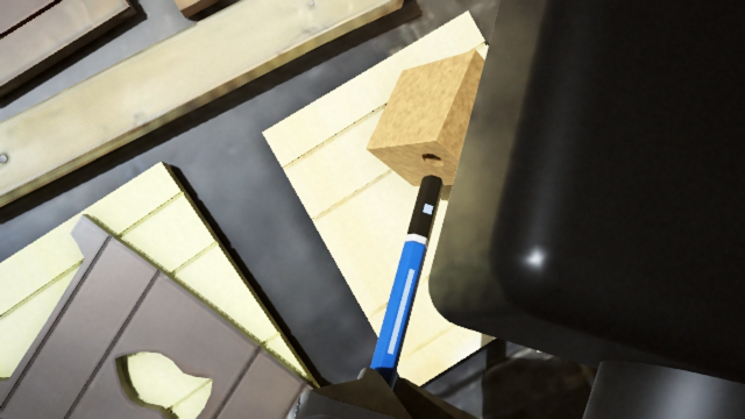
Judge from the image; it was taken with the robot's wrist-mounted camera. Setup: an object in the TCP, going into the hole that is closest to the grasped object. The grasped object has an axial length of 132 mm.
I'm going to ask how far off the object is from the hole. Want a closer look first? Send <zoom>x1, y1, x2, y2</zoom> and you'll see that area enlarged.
<zoom>370, 80, 530, 240</zoom>
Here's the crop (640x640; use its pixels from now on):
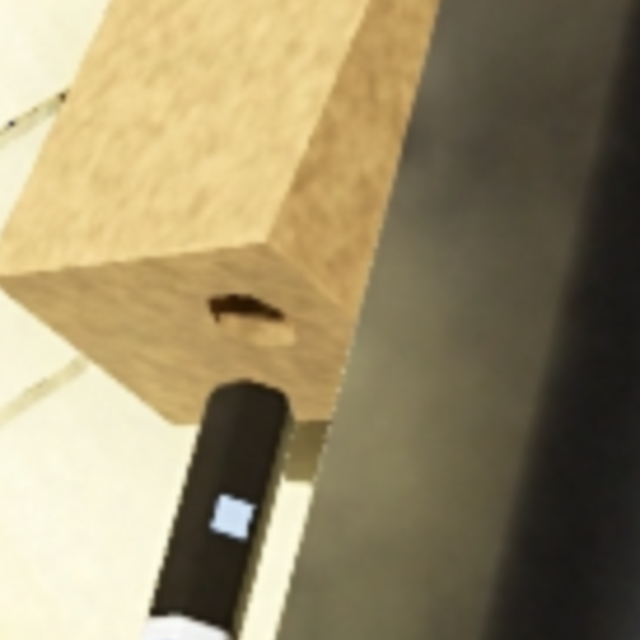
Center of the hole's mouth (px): [252, 320]
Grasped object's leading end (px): [256, 391]
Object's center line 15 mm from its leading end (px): [215, 547]
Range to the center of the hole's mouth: 20.8 cm
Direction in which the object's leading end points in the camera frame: [0.27, -0.89, 0.36]

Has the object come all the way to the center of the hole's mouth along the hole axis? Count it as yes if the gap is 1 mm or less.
No
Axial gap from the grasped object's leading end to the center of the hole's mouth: 8.9 mm
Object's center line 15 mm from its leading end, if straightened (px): [192, 543]
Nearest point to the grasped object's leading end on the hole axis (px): [216, 404]
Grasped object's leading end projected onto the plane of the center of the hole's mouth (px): [293, 303]

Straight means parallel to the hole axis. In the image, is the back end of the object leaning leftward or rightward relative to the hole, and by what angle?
Rightward, 7.3°

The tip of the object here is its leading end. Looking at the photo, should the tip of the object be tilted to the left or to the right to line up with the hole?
To the right.

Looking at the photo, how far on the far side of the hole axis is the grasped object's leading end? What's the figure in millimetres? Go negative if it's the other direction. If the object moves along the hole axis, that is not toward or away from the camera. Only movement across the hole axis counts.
-6.5
